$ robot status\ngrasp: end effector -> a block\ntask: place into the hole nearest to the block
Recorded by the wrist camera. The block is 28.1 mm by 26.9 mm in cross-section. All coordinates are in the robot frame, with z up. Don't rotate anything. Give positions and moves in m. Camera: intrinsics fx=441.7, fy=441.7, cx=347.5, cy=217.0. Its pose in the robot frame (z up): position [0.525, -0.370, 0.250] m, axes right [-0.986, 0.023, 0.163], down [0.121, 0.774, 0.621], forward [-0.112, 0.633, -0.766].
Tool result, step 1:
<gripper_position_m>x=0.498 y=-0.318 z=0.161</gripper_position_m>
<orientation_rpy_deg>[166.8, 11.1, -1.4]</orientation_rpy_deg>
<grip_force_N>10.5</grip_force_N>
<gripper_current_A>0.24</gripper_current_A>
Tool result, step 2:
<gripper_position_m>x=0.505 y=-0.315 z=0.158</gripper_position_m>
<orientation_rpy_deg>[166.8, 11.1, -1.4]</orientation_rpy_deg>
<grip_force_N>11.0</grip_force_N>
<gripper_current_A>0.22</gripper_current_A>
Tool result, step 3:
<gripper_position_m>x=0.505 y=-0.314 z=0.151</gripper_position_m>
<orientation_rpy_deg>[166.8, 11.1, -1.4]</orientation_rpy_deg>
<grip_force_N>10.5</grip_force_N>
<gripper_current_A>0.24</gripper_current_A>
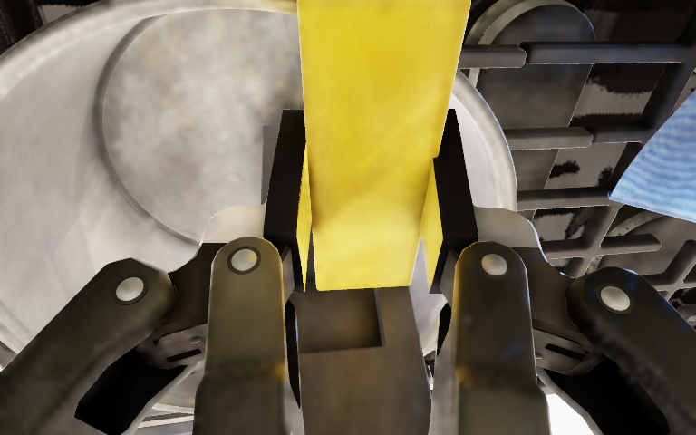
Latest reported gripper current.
0.24 A
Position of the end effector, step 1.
x=0.498 y=-0.318 z=0.161
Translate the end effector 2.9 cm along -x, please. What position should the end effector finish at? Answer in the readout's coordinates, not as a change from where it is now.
x=0.476 y=-0.314 z=0.151
